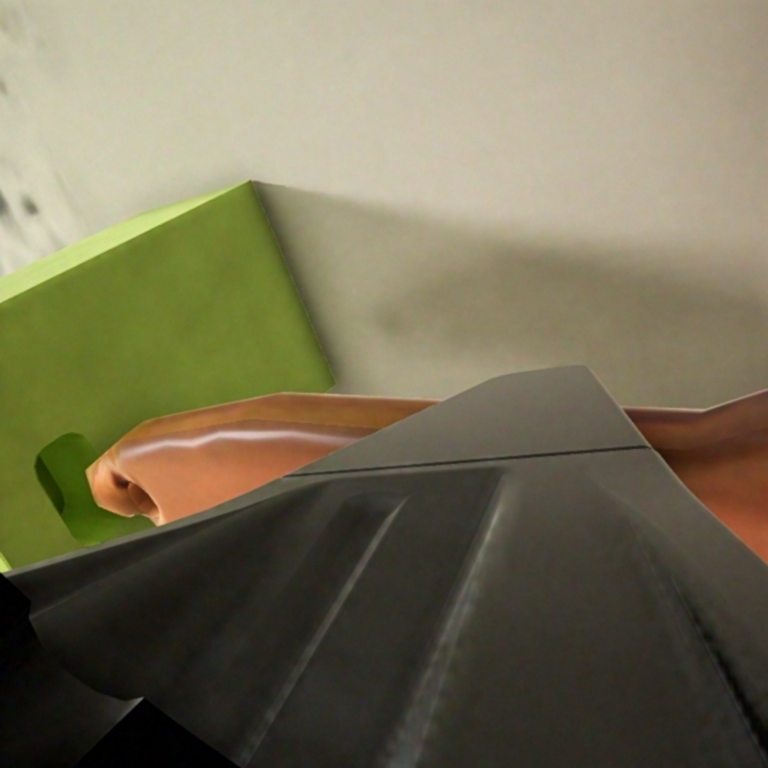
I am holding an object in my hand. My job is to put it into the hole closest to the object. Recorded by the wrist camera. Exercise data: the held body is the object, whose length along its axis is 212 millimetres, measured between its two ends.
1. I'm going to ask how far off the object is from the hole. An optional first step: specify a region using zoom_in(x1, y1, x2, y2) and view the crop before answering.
zoom_in(0, 340, 370, 710)
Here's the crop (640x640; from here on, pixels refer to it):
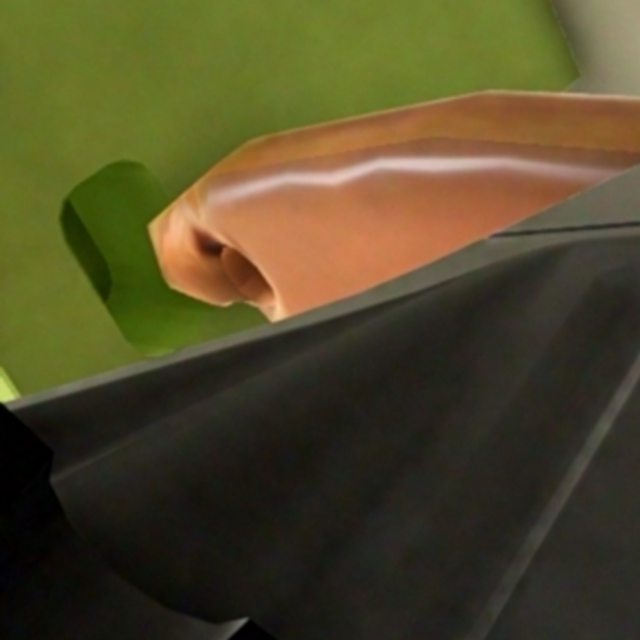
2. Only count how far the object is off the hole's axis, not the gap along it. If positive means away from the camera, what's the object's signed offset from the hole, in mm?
-3 mm
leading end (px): (168, 230)
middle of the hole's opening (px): (142, 259)
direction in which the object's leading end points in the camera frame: [-0.79, 0.03, 0.61]
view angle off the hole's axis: 30°
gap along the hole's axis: 0.9 cm
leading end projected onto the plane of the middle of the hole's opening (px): (125, 227)
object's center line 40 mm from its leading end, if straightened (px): (410, 247)
